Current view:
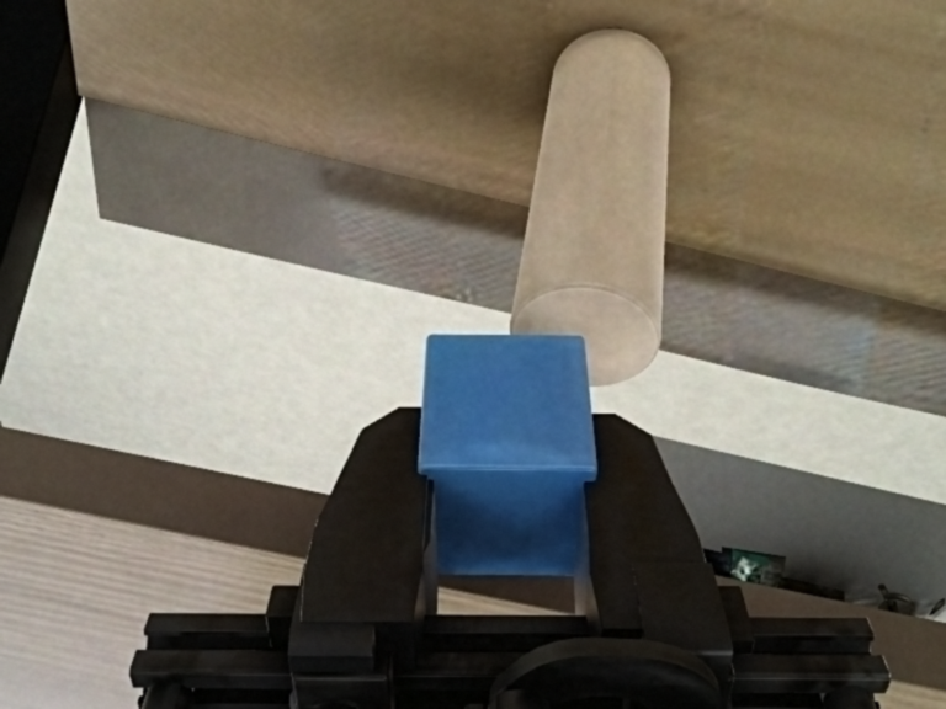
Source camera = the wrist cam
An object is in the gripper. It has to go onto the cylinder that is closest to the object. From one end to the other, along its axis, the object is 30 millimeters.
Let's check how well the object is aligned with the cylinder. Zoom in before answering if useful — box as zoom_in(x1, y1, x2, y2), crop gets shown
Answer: zoom_in(360, 120, 900, 660)
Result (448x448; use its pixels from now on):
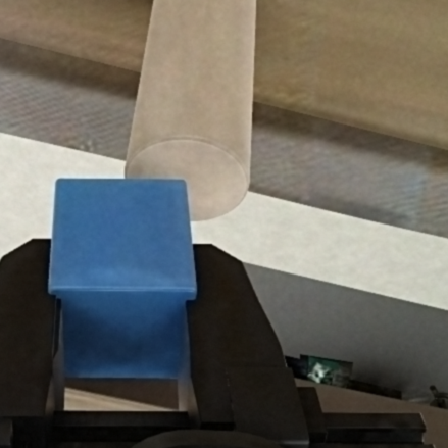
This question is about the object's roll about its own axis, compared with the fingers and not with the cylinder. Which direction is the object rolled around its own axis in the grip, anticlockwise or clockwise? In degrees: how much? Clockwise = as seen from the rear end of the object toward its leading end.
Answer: 0 degrees
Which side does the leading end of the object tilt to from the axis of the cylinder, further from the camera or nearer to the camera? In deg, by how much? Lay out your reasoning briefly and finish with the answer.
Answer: Leading end at (119, 225)
20 mm back along its center line: (120, 296)
If it were straight, that would be at (106, 300)
The difference has a component of 4.8 px nearer to the camera
At about 2.84 px/mm, that's 4.8 / 2.84 = 1.7 mm
Its rear end leans asin(1.7 / 20) = 5° that way, so its leading end points further from the camera
Final answer: Further, 5 degrees
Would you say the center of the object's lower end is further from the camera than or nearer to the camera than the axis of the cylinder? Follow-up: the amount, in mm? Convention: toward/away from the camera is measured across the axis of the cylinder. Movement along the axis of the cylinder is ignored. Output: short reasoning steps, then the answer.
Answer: Leading end at (119, 225), cylinder at (185, 183)
Gap along the axis ≈ 20.1 mm
Pushed straight on, it lands at (130, 159)
Its miss has a component of 16.5 px nearer to the camera
Scale that way ≈ 2.93 px/mm
Offset = 16.5 / 2.93 = 5.6 mm
Final answer: Nearer, 5.6 mm
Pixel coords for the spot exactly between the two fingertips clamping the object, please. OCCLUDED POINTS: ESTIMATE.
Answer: (119, 286)
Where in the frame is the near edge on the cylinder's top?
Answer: (193, 138)
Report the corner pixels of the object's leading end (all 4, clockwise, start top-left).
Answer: (55, 176), (186, 177), (177, 268), (58, 267)
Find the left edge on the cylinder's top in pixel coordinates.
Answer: (123, 174)
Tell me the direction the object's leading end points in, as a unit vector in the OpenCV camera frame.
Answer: [0.01, -0.69, 0.72]
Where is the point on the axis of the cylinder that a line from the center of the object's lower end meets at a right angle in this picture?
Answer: (178, 249)
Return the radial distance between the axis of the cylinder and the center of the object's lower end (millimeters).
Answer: 14.7 mm
